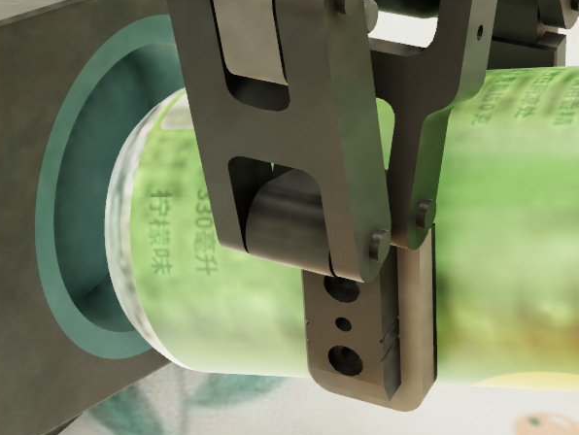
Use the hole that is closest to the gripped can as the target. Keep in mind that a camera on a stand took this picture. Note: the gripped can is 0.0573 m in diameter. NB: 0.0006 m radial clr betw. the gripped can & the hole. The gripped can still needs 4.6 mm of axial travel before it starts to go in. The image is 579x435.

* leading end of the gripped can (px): (175, 227)
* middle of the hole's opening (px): (146, 189)
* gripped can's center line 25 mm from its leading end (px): (281, 228)
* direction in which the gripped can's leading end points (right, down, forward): [-0.83, -0.02, 0.56]
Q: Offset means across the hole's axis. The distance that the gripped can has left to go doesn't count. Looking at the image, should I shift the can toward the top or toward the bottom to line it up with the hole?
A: Shift it toward the top of the image.
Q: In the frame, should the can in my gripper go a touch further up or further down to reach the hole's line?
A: up
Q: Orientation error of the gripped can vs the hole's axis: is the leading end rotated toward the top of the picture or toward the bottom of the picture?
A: down
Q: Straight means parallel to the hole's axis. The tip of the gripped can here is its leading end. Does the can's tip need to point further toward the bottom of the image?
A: No
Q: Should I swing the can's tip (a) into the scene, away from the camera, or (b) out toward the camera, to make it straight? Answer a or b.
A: b
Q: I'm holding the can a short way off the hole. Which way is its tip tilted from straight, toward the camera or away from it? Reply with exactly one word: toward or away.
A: away
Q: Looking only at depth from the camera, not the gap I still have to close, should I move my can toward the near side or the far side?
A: Toward the near side.
